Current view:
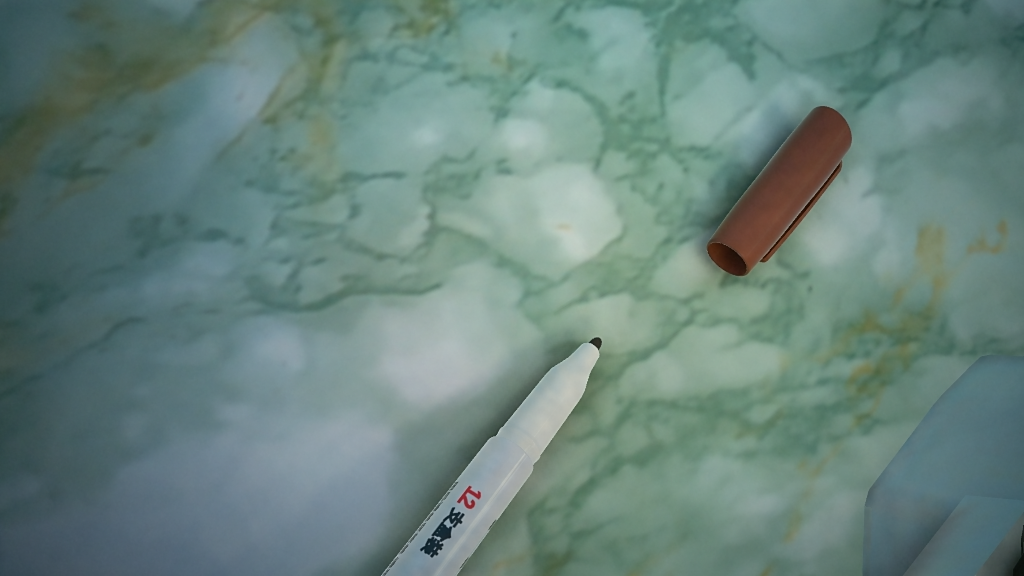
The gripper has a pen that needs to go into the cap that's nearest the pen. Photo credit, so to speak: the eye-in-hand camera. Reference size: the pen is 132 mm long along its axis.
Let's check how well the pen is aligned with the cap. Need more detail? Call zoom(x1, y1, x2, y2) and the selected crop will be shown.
zoom(480, 90, 820, 430)
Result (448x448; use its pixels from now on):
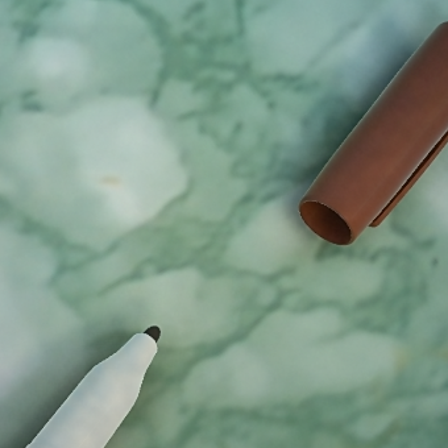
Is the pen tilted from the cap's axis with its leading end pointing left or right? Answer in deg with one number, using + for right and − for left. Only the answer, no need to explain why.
-2
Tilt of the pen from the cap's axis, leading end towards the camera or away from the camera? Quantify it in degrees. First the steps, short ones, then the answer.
If it were straight, the pen would be seen about 69° from end-on
It's seen about 56° from end-on
Its rear end leans 69 - 56 = 13° towards the camera, so its leading end points away from the camera
=> away, 13°
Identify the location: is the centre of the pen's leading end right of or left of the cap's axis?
left
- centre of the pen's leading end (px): [157, 327]
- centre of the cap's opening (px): [325, 222]
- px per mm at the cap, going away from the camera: 3.0
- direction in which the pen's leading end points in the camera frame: [0.54, -0.64, 0.55]
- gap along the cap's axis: 31.8 mm
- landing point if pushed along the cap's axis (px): [276, 183]
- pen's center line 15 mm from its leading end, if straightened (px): [97, 400]
